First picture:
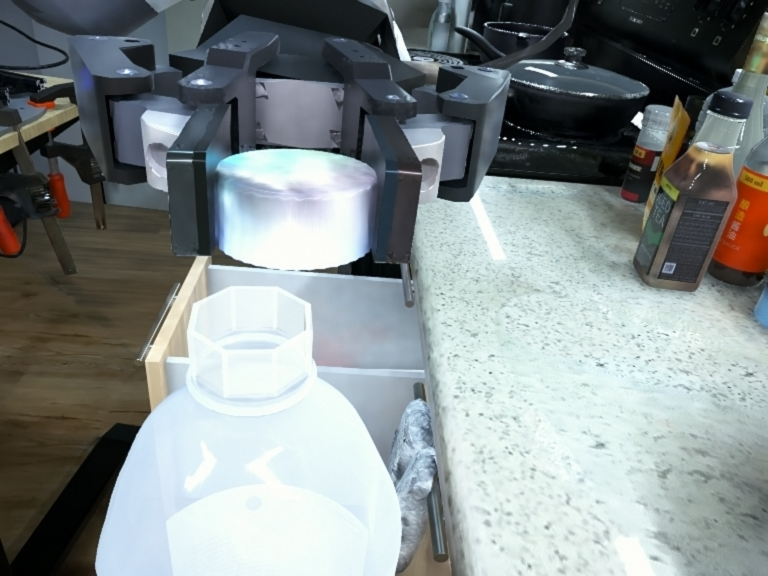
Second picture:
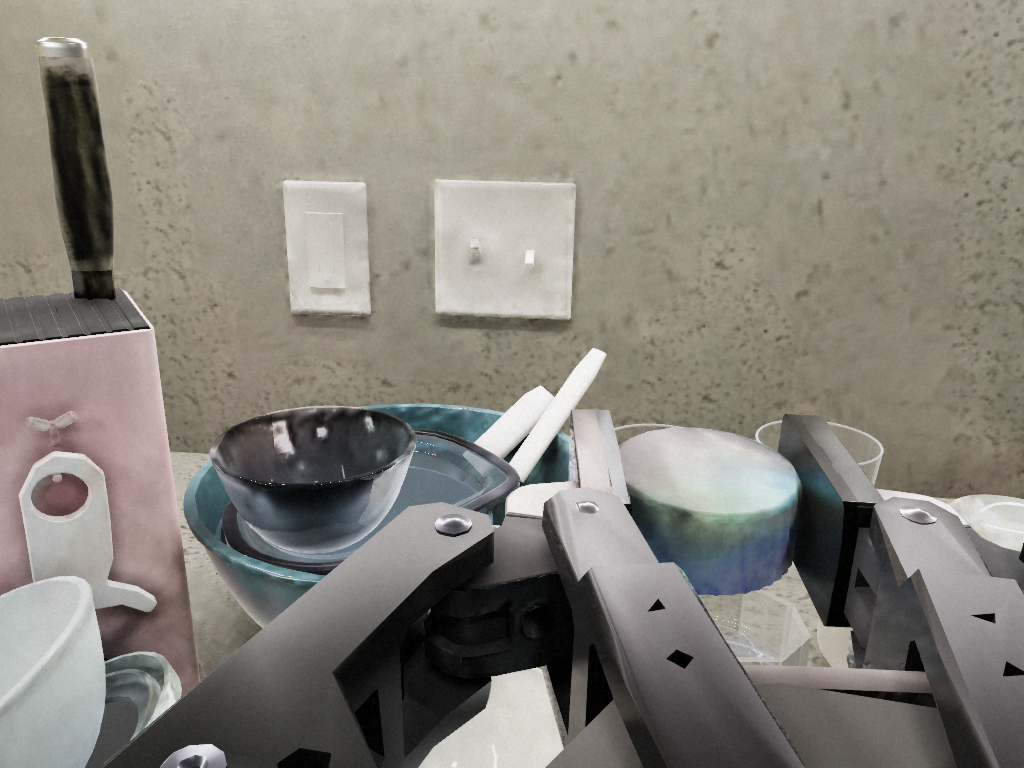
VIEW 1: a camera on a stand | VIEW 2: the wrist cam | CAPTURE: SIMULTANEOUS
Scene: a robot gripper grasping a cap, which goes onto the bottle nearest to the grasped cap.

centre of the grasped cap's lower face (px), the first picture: (295, 237)
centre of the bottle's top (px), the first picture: (251, 317)
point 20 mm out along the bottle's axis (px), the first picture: (250, 237)
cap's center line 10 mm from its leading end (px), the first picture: (296, 192)
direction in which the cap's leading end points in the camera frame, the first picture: [-0.08, 0.89, 0.45]
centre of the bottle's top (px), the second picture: (733, 618)
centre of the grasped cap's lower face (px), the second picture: (696, 540)
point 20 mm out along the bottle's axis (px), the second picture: (744, 525)
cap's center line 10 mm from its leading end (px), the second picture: (702, 492)
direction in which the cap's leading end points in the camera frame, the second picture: [-0.03, 0.92, 0.40]
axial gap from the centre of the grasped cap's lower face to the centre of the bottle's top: 19 mm
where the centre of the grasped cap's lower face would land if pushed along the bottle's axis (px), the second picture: (688, 627)
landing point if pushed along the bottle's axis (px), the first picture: (293, 309)
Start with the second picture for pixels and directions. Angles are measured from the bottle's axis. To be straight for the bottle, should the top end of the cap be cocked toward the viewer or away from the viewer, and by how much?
Away from the viewer, 4°
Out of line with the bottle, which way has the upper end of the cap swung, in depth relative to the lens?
Toward the lens
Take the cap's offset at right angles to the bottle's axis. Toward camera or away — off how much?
6 mm toward the camera.
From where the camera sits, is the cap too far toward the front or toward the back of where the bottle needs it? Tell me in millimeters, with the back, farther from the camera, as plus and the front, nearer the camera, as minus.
-6 mm
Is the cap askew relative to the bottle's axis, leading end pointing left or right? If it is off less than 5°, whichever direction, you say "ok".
ok
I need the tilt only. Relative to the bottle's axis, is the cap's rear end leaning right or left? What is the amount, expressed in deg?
1° right
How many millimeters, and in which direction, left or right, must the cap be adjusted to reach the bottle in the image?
8 mm, right
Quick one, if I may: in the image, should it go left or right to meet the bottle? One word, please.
right
